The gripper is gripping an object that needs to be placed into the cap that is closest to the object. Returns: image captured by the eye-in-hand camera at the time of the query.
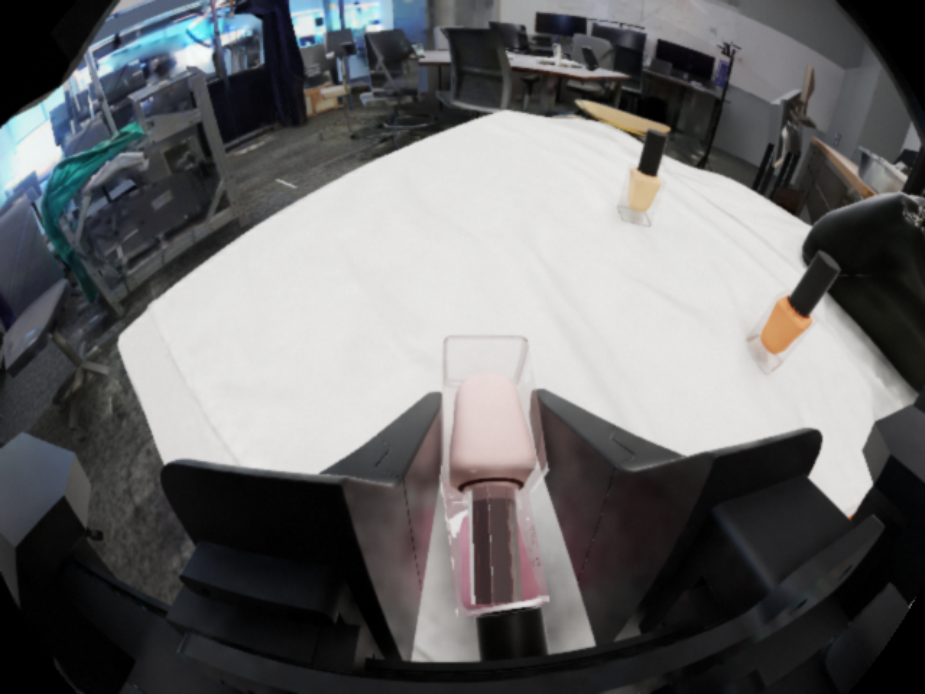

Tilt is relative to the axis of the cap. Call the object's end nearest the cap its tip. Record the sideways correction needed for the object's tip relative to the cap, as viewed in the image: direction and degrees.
Right, 5.2°
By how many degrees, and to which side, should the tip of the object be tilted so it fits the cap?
5.2° to the right
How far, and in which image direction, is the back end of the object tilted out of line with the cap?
5.2° to the right
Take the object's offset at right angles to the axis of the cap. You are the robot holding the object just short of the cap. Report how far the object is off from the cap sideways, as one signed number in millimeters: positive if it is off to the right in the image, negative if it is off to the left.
-2.5 mm
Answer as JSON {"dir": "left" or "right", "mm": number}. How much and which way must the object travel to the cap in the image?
{"dir": "right", "mm": 2.5}
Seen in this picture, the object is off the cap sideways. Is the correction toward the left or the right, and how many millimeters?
Toward the right, 2.5 mm
